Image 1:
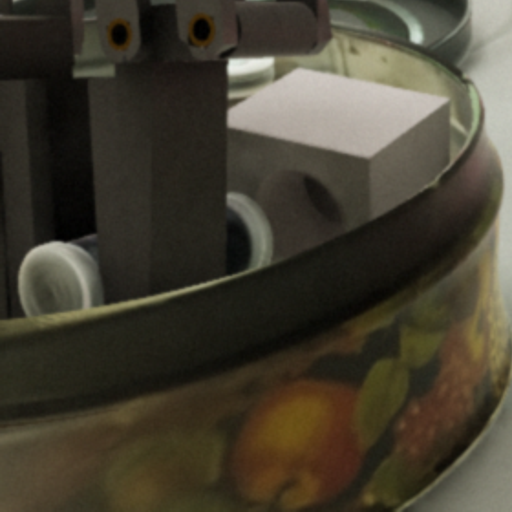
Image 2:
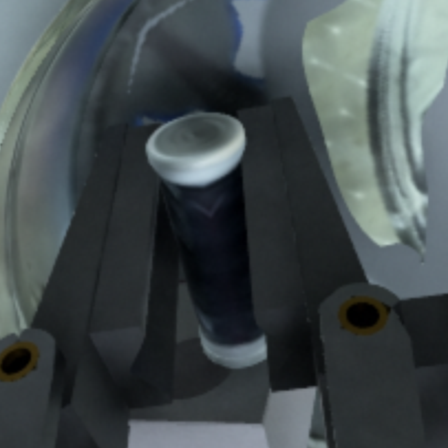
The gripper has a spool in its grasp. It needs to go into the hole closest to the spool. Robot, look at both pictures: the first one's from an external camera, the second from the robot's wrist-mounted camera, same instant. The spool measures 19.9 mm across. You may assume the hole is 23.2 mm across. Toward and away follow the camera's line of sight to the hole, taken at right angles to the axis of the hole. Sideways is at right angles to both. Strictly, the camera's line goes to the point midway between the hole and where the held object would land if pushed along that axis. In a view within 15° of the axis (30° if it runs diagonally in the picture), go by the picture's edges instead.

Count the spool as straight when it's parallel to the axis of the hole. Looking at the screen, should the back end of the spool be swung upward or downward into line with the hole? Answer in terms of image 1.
downward

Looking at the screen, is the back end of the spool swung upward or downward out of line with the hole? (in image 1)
upward

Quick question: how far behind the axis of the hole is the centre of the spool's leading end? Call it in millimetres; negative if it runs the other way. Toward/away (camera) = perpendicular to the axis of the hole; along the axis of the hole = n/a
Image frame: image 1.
13.5

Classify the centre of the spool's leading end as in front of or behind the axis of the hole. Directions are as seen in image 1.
Behind
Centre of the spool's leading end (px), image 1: (238, 236)
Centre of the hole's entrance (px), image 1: (299, 218)
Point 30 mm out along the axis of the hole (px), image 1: (223, 274)
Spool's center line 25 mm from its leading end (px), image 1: (165, 259)
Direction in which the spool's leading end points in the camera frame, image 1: [0.50, -0.18, 0.85]
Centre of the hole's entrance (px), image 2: (190, 366)
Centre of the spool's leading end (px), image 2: (241, 336)
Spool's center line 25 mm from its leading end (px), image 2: (223, 262)
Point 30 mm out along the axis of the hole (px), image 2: (160, 264)
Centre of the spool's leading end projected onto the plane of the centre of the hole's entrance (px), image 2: (244, 351)
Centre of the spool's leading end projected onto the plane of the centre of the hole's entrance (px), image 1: (249, 228)
